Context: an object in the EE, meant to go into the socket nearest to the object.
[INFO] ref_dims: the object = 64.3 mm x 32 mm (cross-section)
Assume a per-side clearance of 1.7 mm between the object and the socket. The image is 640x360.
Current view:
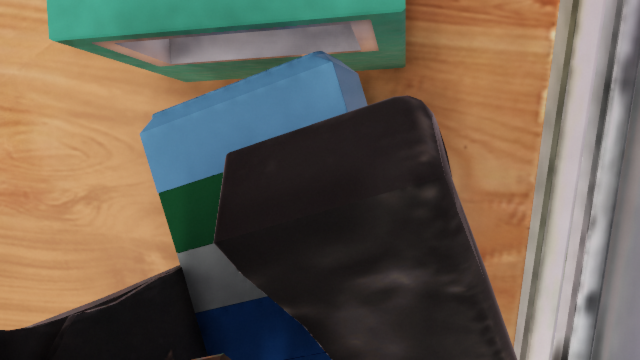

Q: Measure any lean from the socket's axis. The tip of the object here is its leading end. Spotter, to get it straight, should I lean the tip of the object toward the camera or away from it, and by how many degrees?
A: Toward the camera, 4.4°
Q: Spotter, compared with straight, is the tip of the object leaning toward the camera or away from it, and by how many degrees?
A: Away from the camera, 4.4°
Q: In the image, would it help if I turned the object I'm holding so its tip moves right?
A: Yes
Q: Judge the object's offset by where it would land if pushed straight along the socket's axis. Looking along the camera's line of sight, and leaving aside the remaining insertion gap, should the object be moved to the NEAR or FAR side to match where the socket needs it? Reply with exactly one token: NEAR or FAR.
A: NEAR
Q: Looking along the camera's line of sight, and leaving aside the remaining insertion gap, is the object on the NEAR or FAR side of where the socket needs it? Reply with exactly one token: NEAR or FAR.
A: FAR
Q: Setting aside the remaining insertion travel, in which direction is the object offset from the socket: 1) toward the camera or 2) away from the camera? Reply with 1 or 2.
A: 2
